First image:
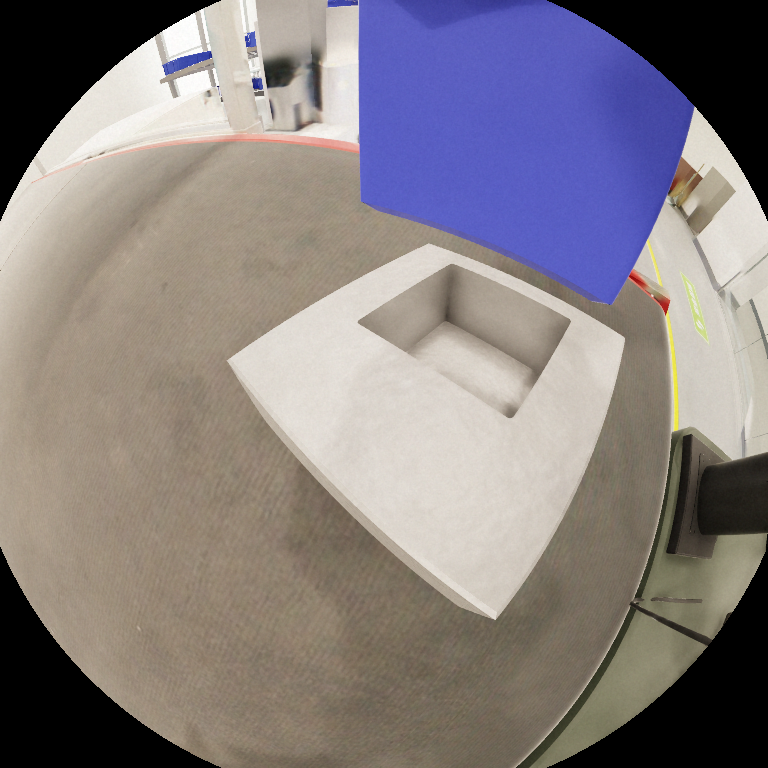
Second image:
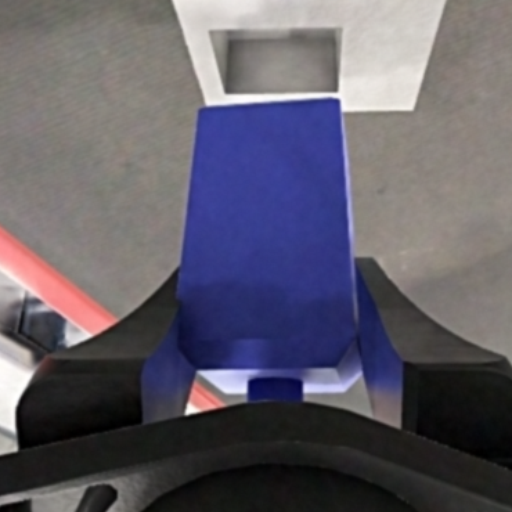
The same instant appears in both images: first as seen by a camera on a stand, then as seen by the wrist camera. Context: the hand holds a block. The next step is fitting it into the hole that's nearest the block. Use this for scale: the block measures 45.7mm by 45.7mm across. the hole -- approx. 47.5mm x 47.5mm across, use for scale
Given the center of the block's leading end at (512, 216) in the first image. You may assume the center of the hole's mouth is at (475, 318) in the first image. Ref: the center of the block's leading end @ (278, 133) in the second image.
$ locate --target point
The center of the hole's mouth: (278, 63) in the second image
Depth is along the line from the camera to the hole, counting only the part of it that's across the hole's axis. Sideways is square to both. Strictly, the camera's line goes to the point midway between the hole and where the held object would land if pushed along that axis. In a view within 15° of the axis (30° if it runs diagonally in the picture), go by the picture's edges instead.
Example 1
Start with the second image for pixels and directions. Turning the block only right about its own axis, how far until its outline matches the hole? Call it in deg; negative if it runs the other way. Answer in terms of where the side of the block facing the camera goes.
+5.7
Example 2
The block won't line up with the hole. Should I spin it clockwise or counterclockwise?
Spin it 5.7° clockwise.
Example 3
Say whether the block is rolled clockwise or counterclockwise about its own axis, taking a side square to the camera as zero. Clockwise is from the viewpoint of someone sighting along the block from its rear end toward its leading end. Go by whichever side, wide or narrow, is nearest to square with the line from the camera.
counterclockwise
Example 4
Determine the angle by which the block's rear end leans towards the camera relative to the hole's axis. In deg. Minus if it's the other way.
+5.0
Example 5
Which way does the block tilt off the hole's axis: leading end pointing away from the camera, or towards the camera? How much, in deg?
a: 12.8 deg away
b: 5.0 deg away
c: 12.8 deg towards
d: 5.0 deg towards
b
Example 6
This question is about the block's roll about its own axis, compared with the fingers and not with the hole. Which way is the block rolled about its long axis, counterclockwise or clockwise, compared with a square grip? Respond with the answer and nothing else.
counterclockwise
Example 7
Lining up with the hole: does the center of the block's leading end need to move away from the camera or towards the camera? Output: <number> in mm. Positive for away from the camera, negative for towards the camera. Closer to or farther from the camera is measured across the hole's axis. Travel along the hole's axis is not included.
+4.8
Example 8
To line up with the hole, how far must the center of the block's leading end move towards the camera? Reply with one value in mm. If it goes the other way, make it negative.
-4.8
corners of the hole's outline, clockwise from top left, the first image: (355, 322), (451, 263), (571, 320), (511, 420)
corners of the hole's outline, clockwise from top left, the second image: (207, 29), (342, 26), (338, 92), (224, 94)
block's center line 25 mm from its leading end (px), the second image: (277, 202)
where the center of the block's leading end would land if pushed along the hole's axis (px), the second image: (279, 57)
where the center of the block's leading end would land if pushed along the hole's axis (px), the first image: (488, 326)
